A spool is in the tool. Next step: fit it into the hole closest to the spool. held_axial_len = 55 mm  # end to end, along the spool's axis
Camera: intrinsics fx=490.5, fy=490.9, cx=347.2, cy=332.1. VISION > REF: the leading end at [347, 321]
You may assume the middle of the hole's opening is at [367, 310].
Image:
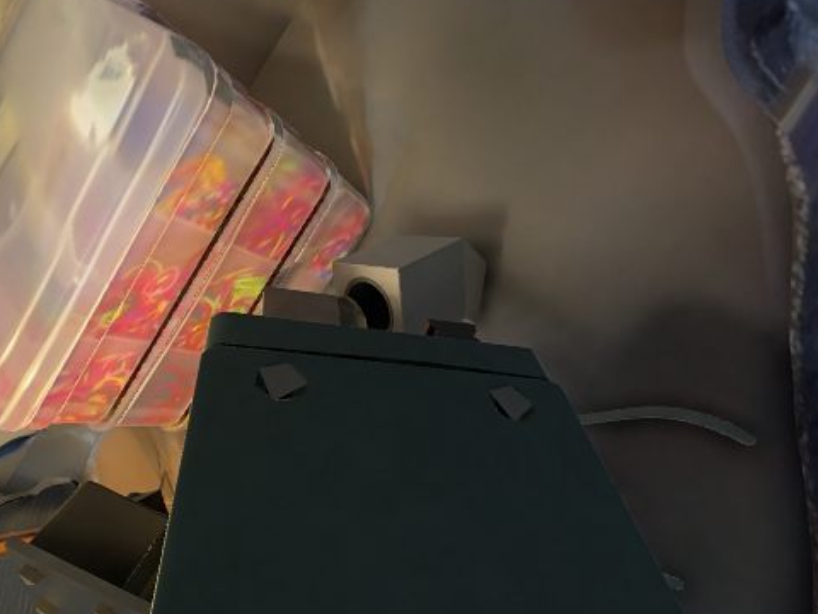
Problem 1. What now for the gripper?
Move the spool 5.3 mm to the near side. Then guide it straight in.
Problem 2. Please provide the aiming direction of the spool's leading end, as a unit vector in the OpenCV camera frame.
[0.66, -0.38, 0.64]
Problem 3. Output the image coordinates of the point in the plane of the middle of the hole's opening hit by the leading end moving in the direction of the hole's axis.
[359, 315]
